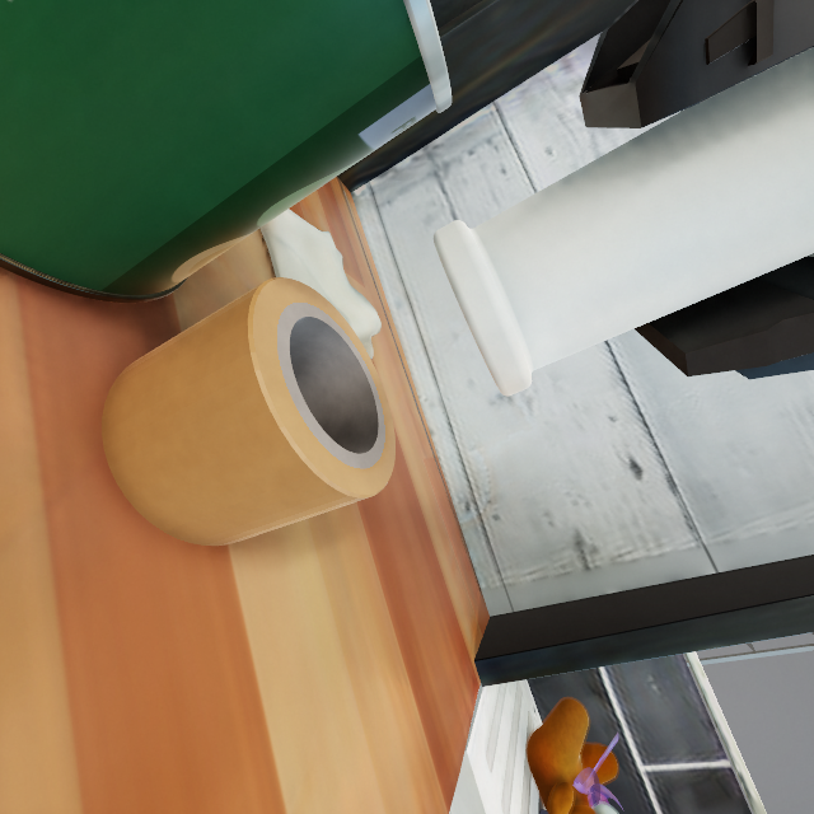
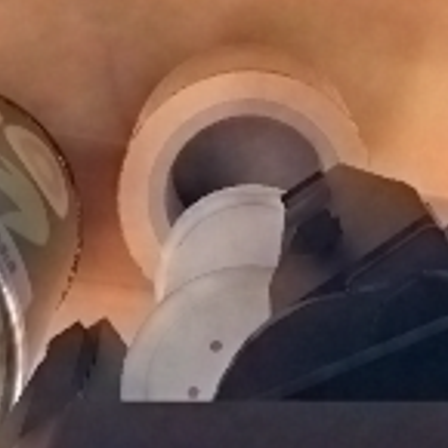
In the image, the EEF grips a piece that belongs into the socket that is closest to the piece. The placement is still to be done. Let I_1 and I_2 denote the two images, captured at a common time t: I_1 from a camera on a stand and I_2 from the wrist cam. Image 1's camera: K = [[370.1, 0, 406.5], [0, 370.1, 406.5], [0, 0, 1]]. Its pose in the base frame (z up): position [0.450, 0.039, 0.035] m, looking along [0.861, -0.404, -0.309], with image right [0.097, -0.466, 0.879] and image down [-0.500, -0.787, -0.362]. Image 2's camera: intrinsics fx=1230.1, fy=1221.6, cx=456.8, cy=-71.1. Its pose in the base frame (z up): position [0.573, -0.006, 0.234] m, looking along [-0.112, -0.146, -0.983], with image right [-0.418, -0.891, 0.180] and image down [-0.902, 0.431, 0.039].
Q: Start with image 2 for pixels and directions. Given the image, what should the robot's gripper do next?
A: Shift the piece 6 mm toward the top of the picture. Then push it straight in.
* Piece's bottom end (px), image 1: [469, 318]
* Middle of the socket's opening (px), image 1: [340, 384]
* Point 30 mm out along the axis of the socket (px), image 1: [474, 322]
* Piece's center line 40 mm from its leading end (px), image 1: [732, 190]
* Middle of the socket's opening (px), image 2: [247, 194]
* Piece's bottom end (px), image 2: [248, 272]
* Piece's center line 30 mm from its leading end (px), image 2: [246, 332]
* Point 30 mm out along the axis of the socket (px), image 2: [249, 239]
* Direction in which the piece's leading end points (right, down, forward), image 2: [-0.16, -0.01, 0.99]
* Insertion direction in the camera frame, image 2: [-0.18, -0.04, 0.98]
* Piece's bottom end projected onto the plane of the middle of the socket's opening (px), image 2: [246, 223]
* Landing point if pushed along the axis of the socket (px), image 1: [327, 385]
